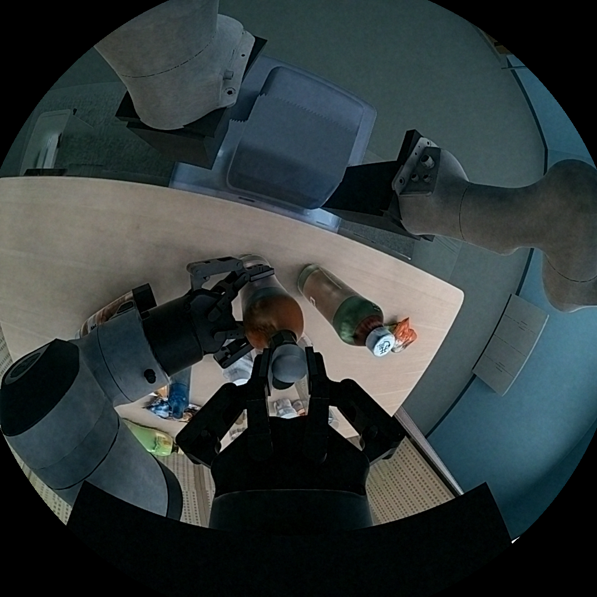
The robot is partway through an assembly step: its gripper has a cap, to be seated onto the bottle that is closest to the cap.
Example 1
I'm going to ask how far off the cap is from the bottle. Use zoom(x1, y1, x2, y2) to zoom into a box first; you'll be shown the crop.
zoom(240, 310, 340, 410)
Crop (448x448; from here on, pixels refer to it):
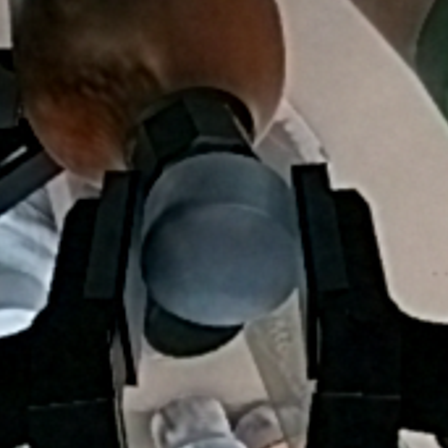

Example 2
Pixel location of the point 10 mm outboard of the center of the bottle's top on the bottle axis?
[222, 217]

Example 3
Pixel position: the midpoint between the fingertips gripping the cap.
[218, 225]

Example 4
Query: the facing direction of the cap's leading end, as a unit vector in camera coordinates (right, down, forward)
[-0.04, -0.39, 0.92]

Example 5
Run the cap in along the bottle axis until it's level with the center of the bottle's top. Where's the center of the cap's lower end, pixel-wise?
[215, 200]

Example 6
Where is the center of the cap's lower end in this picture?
[221, 212]

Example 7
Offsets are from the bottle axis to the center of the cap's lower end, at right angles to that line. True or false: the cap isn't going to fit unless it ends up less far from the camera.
True

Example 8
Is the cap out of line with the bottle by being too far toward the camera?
No

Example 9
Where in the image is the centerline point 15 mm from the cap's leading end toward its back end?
[221, 262]

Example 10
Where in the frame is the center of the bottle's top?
[206, 185]

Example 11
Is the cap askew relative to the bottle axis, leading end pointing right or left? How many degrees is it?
Right, 15 degrees

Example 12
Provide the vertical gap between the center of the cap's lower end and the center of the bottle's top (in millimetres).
4.1 mm

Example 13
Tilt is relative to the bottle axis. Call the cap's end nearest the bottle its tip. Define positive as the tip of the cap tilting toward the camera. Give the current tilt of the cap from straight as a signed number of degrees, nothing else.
-8
